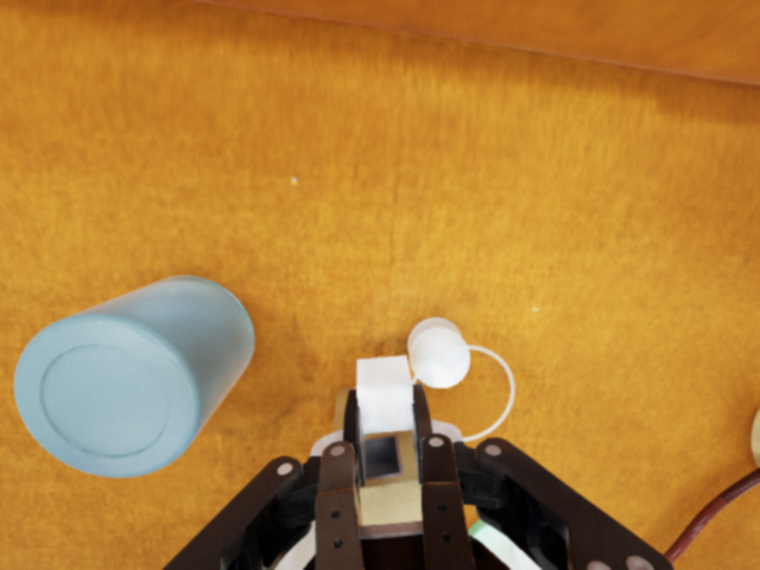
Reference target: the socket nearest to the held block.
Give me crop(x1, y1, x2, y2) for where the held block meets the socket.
crop(310, 330, 520, 540)
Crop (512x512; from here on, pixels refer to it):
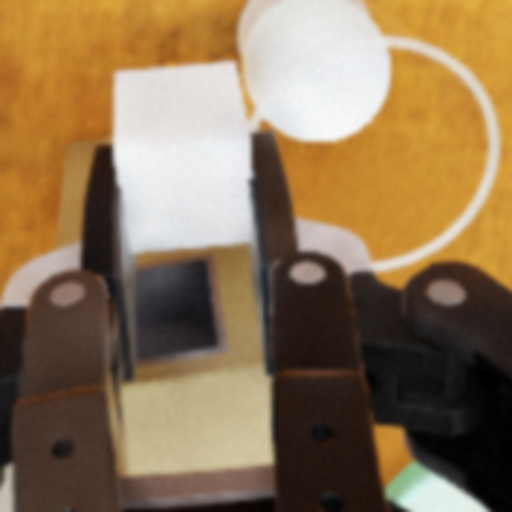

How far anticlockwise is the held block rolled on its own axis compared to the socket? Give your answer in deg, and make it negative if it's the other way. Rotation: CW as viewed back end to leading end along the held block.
-1

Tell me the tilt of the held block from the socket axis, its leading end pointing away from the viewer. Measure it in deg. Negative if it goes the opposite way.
9

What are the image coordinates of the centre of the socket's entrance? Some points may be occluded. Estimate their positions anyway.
(149, 310)

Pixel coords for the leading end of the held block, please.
(186, 202)

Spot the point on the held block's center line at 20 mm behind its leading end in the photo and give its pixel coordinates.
(179, 121)

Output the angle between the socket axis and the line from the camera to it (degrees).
51°

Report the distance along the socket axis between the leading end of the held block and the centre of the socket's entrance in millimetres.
24 mm

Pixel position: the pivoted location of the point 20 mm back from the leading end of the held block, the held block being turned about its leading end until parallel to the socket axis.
(171, 113)

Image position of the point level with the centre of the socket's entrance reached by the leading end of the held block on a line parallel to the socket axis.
(203, 302)
